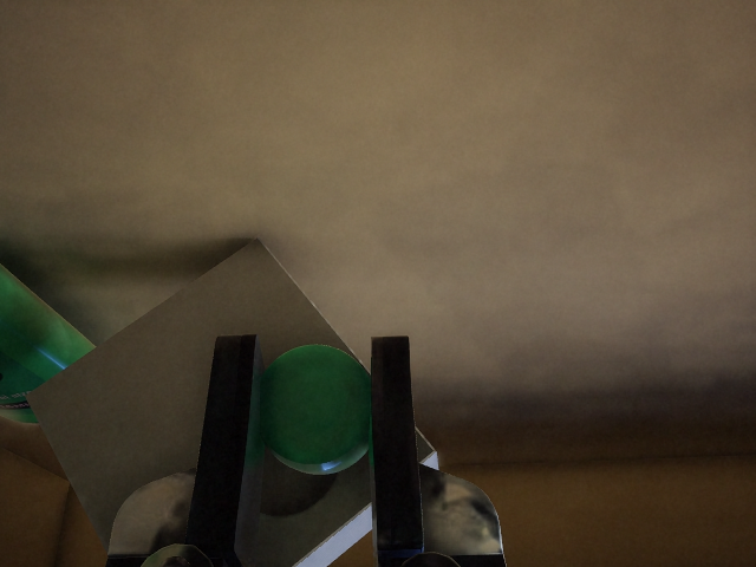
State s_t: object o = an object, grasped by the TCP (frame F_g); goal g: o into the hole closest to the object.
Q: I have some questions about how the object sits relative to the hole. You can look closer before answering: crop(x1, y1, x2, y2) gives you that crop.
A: crop(100, 197, 470, 567)
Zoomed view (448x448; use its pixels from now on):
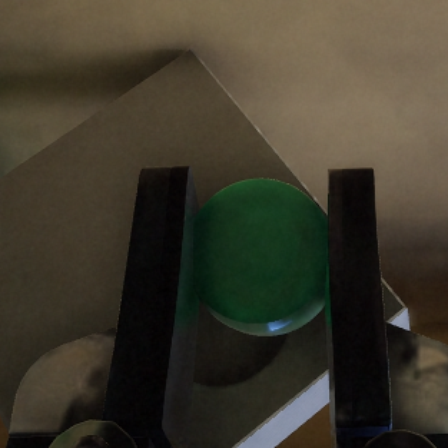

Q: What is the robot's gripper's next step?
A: Tilt the object's rear end 5 deg to the left and 7 deg toward the top of the picture, pivoting on its leading end. Move the object 10 mm to the left and 5 mm toward the bottom of the picture. Then push it straight in.

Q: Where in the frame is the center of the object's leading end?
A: (267, 264)

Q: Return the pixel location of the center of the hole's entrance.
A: (223, 315)

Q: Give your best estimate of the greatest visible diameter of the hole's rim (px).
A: 142 px

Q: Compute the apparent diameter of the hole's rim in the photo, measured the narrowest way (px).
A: 129 px

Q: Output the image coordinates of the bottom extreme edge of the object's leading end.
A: (265, 337)

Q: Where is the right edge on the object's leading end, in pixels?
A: (338, 263)

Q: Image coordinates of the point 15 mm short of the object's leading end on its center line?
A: (257, 246)

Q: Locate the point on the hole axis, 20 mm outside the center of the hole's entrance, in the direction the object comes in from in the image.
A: (194, 283)

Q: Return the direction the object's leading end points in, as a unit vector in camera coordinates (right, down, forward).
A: [0.02, 0.35, 0.94]

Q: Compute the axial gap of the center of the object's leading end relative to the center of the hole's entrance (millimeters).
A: 12 mm

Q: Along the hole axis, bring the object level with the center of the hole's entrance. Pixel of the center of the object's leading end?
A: (278, 283)

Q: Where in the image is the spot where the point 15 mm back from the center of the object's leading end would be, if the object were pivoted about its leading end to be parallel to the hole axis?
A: (249, 234)
